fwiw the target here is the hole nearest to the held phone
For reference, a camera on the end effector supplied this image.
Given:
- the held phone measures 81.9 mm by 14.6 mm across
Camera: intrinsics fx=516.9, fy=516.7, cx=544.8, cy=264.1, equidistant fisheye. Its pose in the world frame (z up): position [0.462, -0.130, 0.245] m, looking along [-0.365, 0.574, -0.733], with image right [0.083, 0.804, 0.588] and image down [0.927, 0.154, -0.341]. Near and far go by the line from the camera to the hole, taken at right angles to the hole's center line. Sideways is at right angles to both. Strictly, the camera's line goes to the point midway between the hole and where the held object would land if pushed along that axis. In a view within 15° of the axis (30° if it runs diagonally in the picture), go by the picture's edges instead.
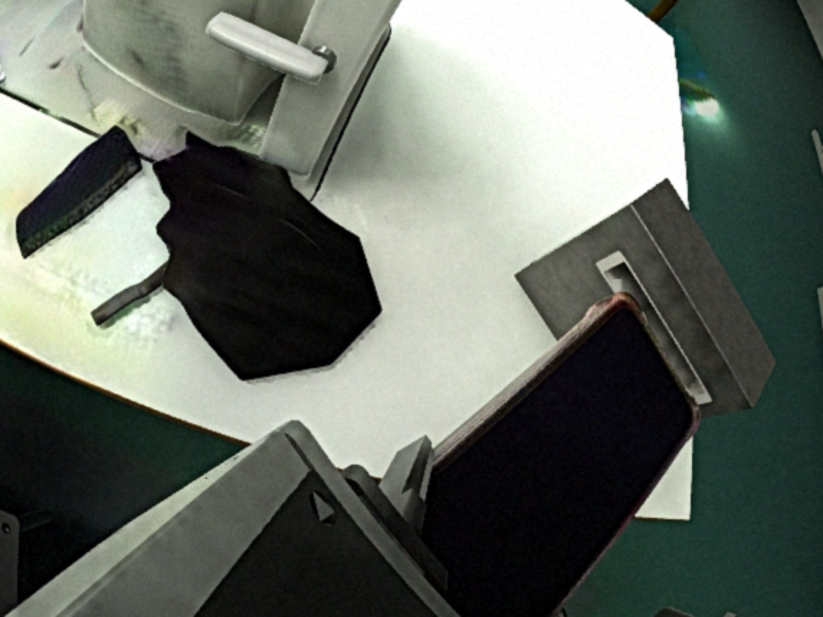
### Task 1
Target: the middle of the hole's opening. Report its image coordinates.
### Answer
[655, 333]
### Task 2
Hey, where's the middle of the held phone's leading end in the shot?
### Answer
[658, 356]
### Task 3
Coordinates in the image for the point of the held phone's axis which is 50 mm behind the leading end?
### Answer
[606, 418]
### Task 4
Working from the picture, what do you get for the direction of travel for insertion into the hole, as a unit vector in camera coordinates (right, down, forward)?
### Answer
[0.60, -0.42, 0.68]
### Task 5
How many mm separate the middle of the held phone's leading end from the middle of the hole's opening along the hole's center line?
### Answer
13.8 mm
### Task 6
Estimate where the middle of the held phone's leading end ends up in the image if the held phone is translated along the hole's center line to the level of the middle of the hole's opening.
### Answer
[670, 341]
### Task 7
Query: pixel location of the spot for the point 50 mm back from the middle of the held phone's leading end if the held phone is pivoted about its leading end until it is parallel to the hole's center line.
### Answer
[606, 418]
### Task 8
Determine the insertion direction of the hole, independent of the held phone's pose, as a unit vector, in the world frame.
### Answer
[-0.59, 0.81, 0.00]
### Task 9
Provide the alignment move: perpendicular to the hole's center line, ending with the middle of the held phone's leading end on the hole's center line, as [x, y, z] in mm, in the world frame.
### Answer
[-5.6, -4.1, -5.7]
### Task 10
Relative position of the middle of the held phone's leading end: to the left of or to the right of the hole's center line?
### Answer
Right
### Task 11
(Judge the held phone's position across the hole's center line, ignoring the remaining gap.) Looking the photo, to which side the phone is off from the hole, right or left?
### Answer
Right
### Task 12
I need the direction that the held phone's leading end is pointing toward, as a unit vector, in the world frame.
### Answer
[-0.59, 0.81, 0.01]
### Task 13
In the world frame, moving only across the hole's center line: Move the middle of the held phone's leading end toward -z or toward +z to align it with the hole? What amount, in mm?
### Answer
-z, 5.7 mm
